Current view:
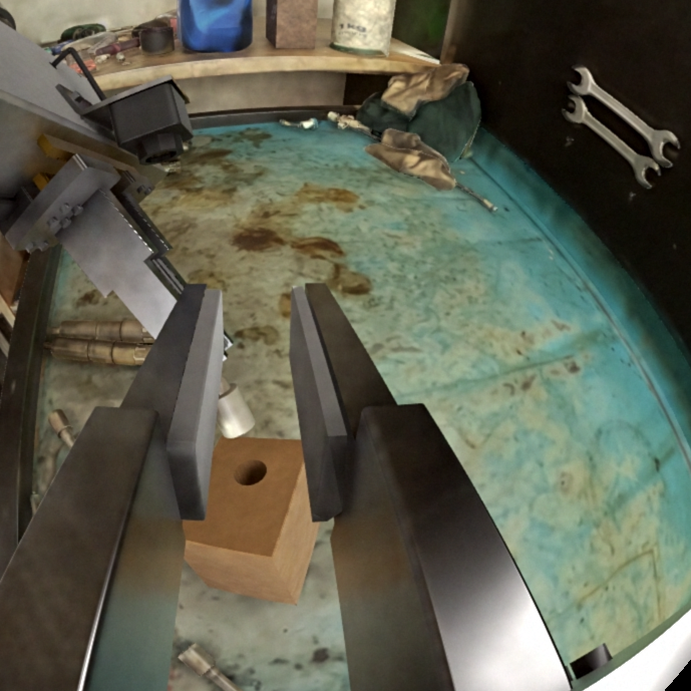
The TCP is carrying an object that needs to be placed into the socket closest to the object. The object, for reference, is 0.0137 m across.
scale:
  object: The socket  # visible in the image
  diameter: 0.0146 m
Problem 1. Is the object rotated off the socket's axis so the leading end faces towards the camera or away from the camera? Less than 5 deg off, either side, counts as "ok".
Towards
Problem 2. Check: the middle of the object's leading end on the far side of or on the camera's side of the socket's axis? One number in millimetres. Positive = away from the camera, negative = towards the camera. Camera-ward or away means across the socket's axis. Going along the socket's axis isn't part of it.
1
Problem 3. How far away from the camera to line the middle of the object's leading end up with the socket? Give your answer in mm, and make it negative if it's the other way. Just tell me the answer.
-1
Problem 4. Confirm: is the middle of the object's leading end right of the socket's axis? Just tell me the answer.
Yes
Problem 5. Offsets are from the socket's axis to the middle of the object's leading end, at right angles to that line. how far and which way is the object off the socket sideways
3 mm right
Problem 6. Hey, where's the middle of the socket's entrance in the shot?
x=250, y=472
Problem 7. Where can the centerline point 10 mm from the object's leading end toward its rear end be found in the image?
x=228, y=407
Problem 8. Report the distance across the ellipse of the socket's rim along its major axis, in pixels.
34
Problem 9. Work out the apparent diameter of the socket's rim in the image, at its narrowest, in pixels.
24
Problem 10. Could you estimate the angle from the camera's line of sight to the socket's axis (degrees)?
43
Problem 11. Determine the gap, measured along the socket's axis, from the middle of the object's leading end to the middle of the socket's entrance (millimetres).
25
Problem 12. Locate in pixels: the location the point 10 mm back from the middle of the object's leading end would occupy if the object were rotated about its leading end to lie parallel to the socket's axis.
x=232, y=409
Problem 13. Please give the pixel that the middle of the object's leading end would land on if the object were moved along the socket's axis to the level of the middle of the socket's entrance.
x=255, y=468
